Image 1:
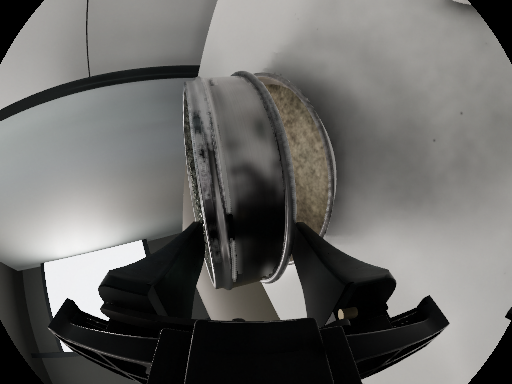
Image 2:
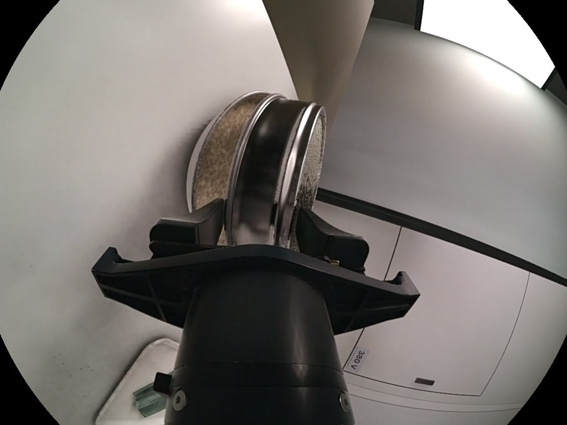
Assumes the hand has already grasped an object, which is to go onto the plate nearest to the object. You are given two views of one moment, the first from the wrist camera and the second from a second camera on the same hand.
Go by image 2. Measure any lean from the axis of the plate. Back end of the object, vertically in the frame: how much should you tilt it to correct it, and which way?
5°, down

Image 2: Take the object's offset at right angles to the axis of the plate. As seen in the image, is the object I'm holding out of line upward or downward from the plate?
downward

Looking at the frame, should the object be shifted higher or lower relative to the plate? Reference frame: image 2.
Higher

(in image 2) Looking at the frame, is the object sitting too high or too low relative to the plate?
Too low

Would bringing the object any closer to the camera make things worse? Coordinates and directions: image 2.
Yes

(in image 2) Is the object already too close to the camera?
Yes

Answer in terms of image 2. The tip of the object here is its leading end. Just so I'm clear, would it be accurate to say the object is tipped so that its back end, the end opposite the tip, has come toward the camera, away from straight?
No

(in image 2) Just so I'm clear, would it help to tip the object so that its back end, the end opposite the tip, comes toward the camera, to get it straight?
Yes
